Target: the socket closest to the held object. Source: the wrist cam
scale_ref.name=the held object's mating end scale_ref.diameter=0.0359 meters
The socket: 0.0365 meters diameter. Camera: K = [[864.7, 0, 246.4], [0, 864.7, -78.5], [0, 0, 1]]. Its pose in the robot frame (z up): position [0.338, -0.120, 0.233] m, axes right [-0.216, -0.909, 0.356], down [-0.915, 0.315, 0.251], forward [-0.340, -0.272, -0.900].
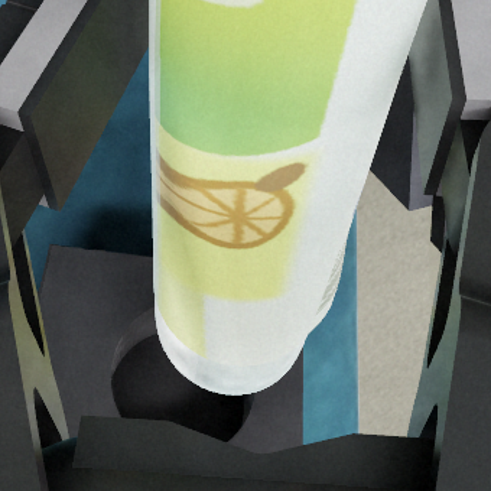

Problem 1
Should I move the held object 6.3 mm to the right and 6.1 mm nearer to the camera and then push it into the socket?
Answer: No. That move goes the wrong way. Tilt the held object's rear end 4° to the right and 3° further from the camera, pivoting on its leading end. Shift the held object 6.3 mm to the left and 6.1 mm nearer to the camera. Then guide it straight in.

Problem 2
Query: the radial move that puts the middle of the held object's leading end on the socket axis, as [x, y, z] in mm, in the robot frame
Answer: [1.3, 8.6, 1.1]

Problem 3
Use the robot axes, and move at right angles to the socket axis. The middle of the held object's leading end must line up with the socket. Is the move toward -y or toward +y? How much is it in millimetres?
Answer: +y, 8.6 mm

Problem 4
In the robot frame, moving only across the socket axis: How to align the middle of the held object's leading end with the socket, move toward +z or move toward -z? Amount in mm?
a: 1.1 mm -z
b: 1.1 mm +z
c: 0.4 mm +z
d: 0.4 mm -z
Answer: b

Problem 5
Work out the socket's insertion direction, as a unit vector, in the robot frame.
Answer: [-0.86, 0.19, -0.48]

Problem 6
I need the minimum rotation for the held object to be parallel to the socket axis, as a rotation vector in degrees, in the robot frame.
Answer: [3, 0, -5]

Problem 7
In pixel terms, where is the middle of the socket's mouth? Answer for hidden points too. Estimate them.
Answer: [184, 373]

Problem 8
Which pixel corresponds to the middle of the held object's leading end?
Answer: [231, 314]

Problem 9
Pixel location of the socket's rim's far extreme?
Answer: [208, 304]

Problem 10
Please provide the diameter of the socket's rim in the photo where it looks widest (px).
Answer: 156 px

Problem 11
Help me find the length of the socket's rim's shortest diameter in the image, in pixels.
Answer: 145 px

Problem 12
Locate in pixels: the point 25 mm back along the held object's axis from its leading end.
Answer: [238, 269]

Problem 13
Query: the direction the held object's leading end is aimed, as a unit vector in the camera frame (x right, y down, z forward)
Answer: [-0.07, 0.70, 0.71]

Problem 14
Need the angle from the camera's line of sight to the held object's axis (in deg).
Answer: 21°

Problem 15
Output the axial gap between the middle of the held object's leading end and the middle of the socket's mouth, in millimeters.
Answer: 26.7 mm

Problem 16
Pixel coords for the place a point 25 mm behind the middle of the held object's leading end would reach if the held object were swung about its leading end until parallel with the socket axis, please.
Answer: [248, 266]

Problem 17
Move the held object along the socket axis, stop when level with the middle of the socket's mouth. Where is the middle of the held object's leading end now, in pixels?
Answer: [216, 358]

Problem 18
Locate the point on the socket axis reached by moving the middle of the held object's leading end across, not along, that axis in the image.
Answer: [197, 330]

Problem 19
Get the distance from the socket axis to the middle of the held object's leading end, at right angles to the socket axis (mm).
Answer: 8.8 mm
